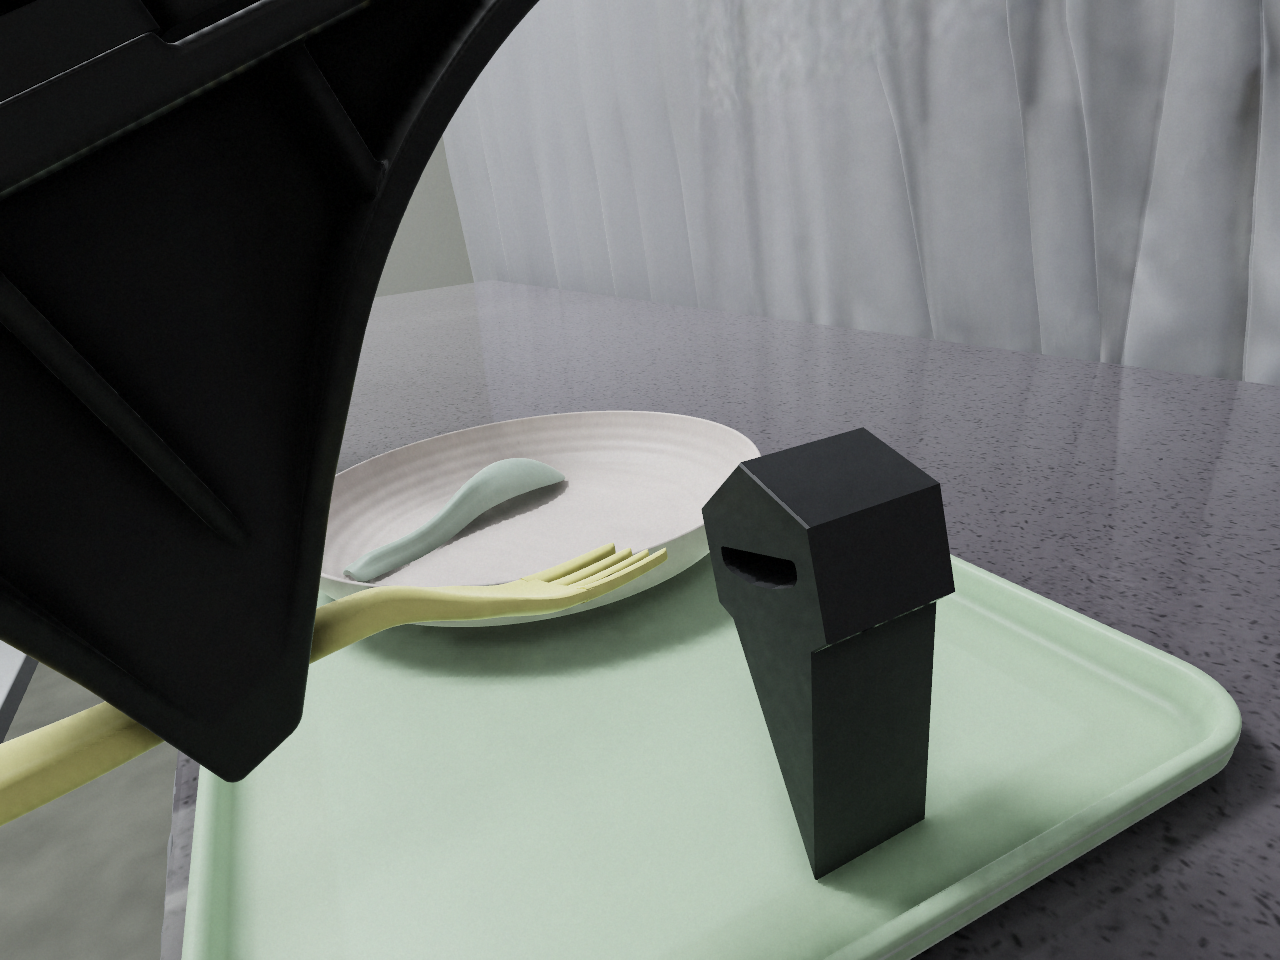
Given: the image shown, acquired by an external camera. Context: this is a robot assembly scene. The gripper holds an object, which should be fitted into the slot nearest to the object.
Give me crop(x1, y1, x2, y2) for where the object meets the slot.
crop(170, 190, 940, 960)
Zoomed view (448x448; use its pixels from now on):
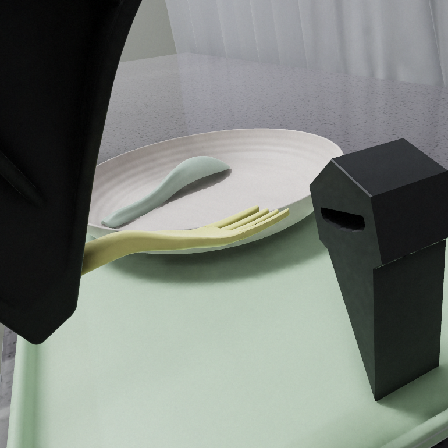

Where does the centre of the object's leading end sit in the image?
[273, 210]

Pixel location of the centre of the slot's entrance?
[341, 221]

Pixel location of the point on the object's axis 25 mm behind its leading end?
[218, 237]

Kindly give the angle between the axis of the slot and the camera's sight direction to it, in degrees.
60

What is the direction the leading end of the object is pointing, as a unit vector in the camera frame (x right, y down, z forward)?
[0.75, -0.31, 0.59]

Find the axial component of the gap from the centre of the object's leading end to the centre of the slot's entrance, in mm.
21

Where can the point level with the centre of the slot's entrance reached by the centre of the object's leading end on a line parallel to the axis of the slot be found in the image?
[322, 195]

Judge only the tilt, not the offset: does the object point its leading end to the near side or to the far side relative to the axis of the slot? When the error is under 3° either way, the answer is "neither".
far side

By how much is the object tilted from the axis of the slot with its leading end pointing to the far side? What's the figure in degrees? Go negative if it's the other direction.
12

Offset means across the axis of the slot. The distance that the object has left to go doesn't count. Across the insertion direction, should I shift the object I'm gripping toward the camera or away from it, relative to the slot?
I should shift it toward the camera.

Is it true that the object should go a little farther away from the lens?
No

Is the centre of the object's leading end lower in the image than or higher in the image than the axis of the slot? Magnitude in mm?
12 mm higher

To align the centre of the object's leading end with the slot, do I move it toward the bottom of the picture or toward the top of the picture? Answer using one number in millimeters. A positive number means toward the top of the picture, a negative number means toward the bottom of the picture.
-12
